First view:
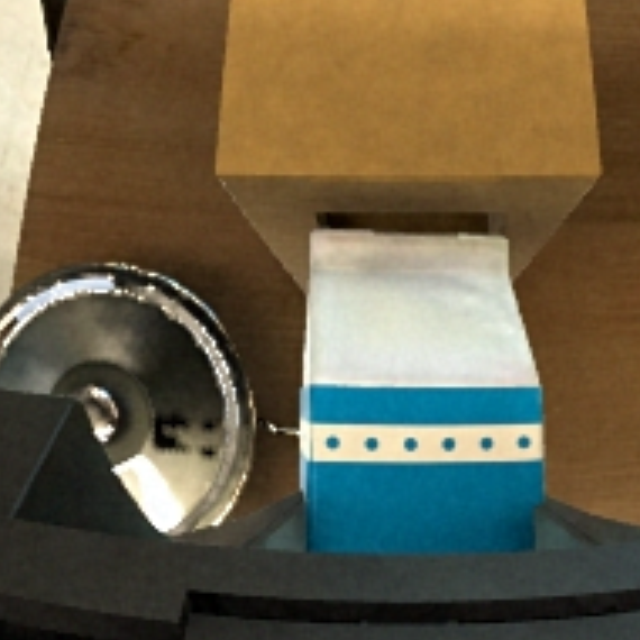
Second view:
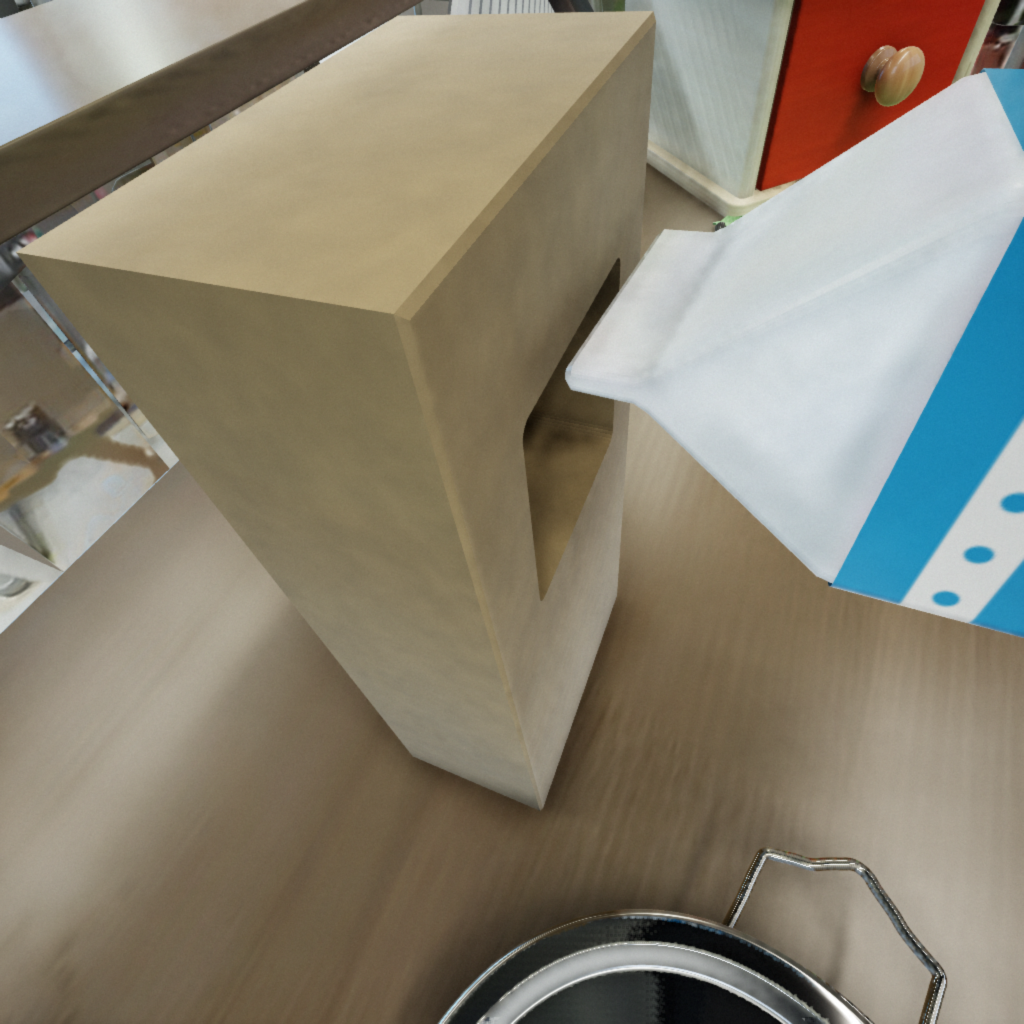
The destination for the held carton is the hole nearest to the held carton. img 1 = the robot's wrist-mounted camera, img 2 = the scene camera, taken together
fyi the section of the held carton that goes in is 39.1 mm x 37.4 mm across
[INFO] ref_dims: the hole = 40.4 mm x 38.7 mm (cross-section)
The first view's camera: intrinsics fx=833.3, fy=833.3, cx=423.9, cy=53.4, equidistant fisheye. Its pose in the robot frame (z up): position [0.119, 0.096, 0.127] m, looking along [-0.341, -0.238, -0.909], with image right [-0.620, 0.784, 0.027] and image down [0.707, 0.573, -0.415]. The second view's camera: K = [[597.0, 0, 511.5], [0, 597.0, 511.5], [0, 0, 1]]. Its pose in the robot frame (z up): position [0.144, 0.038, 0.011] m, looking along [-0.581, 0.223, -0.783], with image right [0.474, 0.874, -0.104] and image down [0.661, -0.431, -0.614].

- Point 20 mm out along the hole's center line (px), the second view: (710, 464)

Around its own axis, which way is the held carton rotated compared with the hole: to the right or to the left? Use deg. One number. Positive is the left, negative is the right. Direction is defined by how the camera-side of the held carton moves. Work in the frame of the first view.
-7
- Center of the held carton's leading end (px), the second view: (617, 296)
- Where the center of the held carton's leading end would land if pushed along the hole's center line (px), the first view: (410, 206)
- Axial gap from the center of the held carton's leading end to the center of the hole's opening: 5.2 mm
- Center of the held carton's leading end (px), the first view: (410, 232)

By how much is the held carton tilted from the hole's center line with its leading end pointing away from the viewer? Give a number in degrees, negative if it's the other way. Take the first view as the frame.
0

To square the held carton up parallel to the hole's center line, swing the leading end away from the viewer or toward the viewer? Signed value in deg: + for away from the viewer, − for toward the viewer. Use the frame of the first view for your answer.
0
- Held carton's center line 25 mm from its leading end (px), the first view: (410, 361)
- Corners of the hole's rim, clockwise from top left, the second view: (620, 250), (613, 436), (541, 605), (518, 434)

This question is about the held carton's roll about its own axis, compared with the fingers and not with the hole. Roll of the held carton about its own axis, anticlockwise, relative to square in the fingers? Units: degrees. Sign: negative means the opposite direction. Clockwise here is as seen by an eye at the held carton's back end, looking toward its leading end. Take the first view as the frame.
-8

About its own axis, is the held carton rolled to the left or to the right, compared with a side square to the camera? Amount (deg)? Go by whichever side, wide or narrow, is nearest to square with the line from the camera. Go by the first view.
8° right
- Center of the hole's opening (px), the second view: (579, 436)
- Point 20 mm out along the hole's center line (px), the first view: (410, 322)
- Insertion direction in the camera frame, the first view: [-0.01, -0.91, 0.41]
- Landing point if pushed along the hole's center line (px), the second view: (575, 291)
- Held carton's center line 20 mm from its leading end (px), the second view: (795, 321)
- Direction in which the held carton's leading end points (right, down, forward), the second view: [-0.92, -0.25, 0.31]

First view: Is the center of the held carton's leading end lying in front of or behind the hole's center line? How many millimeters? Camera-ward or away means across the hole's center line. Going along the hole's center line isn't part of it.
25.1 mm in front
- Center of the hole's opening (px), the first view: (409, 233)
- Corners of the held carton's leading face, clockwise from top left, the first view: (313, 226), (506, 232), (502, 235), (312, 230)

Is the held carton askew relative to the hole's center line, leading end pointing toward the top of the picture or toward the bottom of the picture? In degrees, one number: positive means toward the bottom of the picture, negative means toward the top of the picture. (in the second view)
0
